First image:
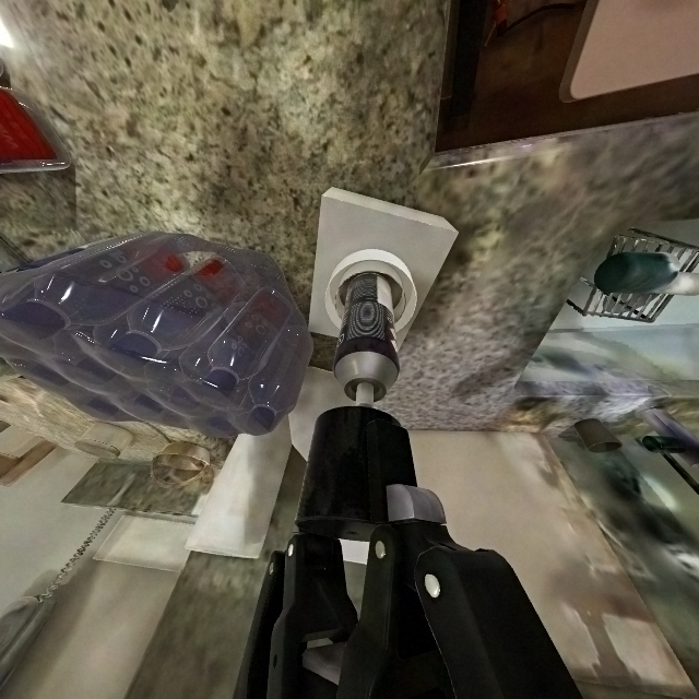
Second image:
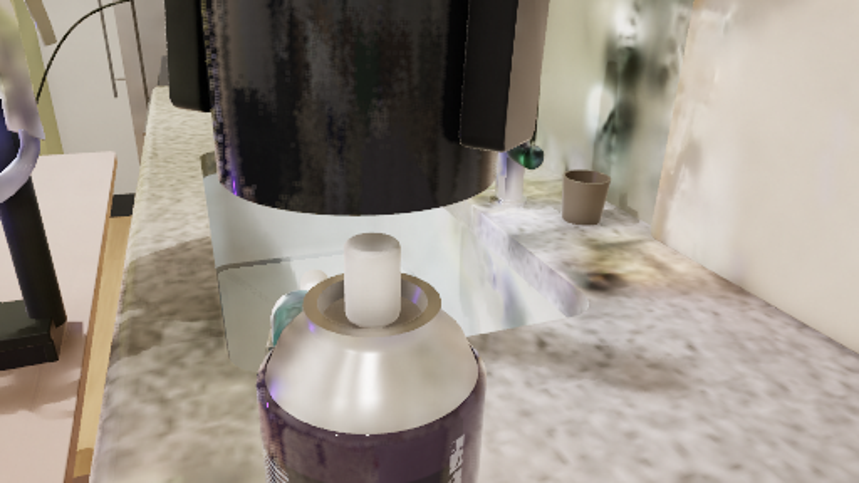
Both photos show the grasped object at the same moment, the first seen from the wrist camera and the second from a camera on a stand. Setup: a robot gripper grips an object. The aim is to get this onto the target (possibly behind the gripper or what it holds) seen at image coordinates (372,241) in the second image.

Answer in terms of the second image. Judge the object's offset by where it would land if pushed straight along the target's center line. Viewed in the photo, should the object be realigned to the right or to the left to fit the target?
Right
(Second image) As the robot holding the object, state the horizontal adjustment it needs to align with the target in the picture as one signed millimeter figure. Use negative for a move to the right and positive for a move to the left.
-2.1 mm
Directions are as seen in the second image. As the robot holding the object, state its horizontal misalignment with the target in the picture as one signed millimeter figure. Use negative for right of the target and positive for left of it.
+2.1 mm
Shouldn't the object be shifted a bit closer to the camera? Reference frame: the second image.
No
